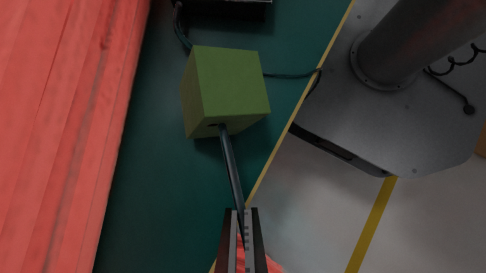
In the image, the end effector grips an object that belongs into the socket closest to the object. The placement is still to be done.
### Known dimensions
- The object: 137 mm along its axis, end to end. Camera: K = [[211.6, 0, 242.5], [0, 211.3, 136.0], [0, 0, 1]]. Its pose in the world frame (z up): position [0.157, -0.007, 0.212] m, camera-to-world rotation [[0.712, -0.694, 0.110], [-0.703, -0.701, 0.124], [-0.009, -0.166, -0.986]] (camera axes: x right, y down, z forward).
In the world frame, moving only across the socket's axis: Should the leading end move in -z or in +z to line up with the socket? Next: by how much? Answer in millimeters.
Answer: Unclear from this view: probably between 7.0 mm -z and 4.0 mm +z. I'd look again from closer, or from another side.
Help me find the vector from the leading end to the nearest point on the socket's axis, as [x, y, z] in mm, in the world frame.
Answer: [-5.3, 3.6, -1.7]
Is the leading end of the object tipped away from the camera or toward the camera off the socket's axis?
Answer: away
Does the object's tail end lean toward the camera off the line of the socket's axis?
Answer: yes
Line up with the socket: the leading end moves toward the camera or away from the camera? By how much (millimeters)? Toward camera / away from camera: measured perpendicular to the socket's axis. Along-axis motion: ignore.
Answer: Hard to tell from this view: probably between 1.0 mm toward and 11.0 mm away. A closer look or another angle would help.
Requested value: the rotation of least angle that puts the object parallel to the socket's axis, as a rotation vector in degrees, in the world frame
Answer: [3, -2, -3]
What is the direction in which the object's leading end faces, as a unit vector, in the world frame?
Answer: [0.52, 0.85, -0.07]
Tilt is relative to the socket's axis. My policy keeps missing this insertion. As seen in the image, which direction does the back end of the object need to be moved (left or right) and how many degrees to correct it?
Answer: Left, 2 degrees
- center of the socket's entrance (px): x=212, y=125
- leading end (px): x=221, y=123
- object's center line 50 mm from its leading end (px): x=238, y=200
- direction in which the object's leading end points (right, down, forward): [-0.23, -0.95, 0.23]
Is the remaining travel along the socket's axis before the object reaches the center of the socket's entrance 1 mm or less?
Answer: yes
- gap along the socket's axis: 0.6 mm
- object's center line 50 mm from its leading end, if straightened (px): x=235, y=200
